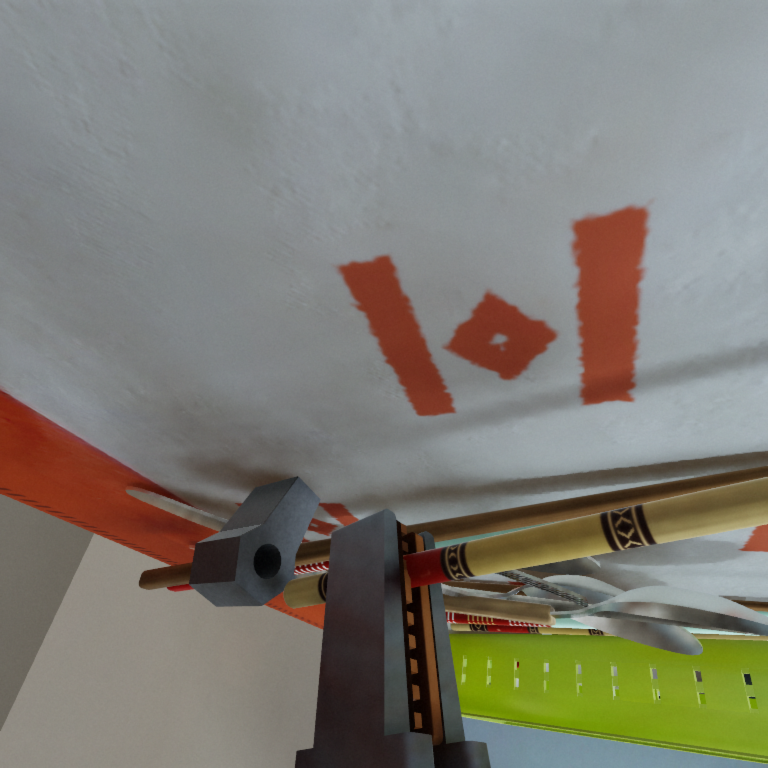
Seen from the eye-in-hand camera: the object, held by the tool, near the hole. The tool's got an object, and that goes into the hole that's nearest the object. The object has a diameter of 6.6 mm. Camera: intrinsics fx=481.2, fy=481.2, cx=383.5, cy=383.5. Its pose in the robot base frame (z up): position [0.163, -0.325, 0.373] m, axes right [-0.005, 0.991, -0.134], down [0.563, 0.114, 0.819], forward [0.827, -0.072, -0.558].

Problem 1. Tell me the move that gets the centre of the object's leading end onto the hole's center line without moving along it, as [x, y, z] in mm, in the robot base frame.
[-4.8, -4.2, -6.5]

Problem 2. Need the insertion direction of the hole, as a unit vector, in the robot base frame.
[0.66, -0.75, 0.00]

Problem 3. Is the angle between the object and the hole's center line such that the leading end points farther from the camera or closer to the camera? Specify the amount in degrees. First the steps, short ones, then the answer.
Leading end at (291, 594)
50 mm back along its center line: (466, 559)
If it were straight, that would be at (463, 588)
The difference has a component of 8.3 px farther from the camera
At about 2.86 px/mm, that's 8.3 / 2.86 = 2.9 mm
Its back end leans asin(2.9 / 50) = 3° that way, so its leading end points closer to the camera
Answer: 3° closer

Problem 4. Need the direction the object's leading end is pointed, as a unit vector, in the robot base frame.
[0.63, -0.77, 0.11]

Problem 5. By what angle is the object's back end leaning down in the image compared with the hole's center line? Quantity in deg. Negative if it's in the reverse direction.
-6

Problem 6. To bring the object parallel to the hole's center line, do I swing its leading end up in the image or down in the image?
Up

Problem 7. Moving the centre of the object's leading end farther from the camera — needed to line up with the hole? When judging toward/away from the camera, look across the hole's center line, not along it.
No

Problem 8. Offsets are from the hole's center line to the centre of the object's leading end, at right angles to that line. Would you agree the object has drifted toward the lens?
No

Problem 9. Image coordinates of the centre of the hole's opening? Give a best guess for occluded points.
(267, 561)

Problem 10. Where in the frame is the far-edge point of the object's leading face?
(301, 593)

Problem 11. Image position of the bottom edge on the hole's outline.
(267, 579)

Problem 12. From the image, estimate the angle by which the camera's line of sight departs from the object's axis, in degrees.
42

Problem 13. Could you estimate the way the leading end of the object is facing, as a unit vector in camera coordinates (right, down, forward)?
[-0.78, 0.36, 0.52]

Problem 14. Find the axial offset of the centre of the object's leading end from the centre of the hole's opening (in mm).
4.5

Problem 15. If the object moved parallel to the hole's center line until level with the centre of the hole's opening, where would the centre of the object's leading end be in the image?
(280, 594)
